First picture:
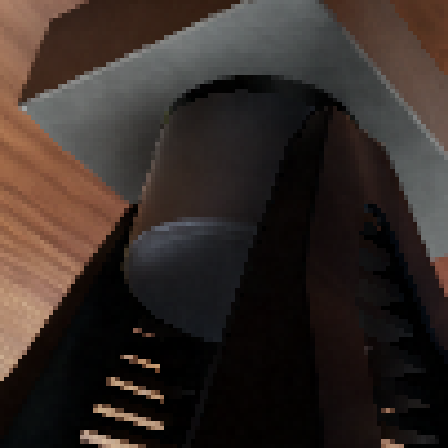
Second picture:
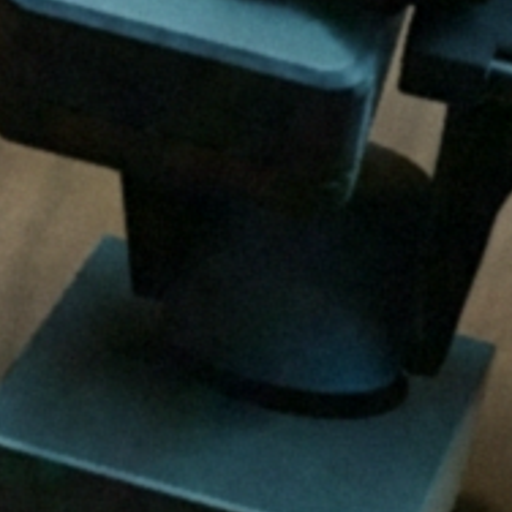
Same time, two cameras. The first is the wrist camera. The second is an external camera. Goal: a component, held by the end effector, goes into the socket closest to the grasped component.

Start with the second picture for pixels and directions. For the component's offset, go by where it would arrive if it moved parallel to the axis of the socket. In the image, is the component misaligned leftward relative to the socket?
Yes
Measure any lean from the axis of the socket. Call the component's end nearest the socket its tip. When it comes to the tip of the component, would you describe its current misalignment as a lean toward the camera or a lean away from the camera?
Toward
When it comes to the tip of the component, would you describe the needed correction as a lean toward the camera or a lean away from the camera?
Away
